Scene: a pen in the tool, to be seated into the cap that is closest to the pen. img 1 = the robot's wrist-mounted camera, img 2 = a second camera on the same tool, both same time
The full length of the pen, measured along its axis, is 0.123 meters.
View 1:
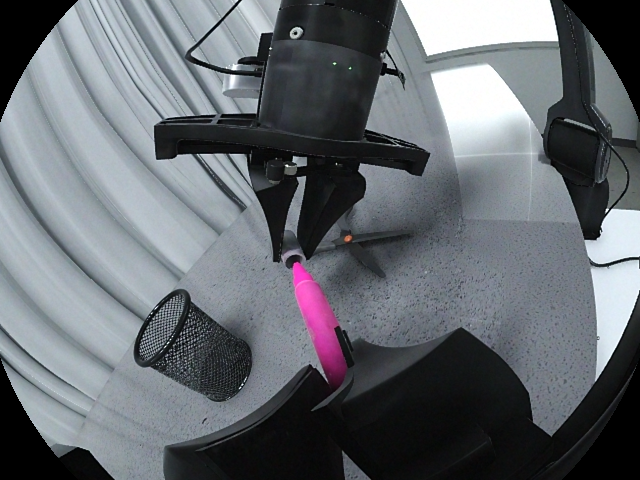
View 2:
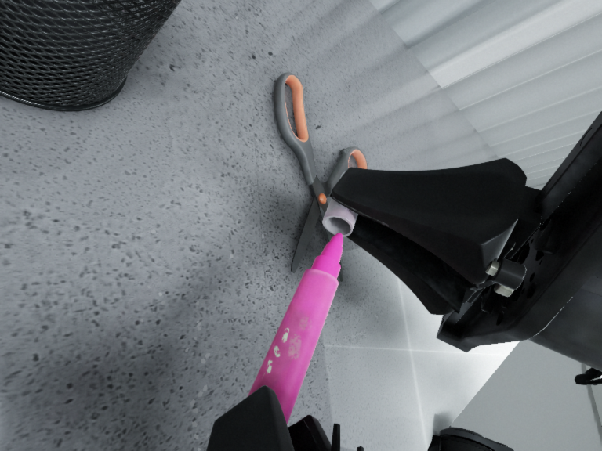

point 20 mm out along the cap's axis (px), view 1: [302, 281]
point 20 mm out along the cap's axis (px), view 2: [324, 260]
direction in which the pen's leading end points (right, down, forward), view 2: [0.38, -0.74, 0.55]
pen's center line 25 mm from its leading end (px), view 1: [306, 289]
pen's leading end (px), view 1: [295, 263]
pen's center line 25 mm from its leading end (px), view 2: [321, 278]
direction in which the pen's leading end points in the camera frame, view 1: [-0.32, -0.52, 0.79]
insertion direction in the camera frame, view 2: [0.35, -0.74, 0.57]
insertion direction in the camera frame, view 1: [-0.31, -0.49, 0.82]
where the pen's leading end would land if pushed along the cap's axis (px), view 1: [294, 259]
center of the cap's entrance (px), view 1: [294, 262]
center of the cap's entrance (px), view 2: [337, 226]

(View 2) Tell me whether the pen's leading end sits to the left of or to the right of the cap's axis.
right

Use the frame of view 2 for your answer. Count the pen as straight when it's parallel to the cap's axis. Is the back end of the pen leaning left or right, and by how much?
Left, 2°

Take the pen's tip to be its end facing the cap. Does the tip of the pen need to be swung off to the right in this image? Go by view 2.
No.
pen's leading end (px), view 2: [340, 233]
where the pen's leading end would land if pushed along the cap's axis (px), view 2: [342, 227]
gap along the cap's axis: 4 mm

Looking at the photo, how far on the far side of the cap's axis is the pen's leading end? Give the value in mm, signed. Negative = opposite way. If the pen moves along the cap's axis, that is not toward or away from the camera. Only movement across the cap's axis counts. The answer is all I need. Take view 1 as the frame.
-2
